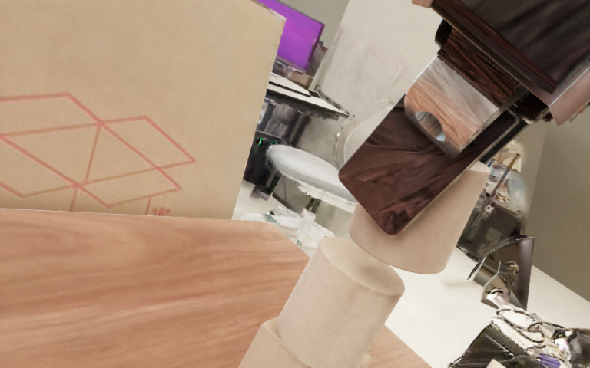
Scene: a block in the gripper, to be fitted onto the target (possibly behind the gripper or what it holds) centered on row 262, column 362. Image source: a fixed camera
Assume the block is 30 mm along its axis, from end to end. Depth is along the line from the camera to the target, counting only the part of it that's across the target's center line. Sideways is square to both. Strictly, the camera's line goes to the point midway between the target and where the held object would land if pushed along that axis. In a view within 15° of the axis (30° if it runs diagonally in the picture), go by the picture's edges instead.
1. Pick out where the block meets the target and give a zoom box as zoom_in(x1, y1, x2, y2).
zoom_in(290, 170, 480, 360)
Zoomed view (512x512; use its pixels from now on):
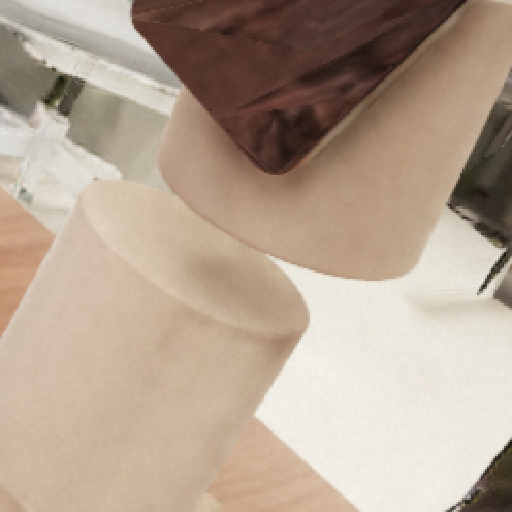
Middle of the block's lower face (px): (284, 203)
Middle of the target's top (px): (197, 249)
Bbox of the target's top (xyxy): [82, 175, 312, 333]
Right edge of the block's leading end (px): (417, 264)
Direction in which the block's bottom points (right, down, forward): [-0.29, 0.90, 0.32]
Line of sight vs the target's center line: 71°
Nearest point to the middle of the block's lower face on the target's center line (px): (242, 173)
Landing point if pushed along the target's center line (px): (237, 281)

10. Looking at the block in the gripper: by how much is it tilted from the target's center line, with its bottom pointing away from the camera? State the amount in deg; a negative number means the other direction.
7

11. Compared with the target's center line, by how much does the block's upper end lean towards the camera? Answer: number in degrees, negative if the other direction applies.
7

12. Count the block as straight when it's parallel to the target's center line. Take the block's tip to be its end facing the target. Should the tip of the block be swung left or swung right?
It should be swung left.

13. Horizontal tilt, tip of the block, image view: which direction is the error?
Right

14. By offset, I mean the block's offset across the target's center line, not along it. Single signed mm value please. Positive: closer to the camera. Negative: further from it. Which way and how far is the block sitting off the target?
1.9

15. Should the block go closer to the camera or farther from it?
Farther
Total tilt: 10°
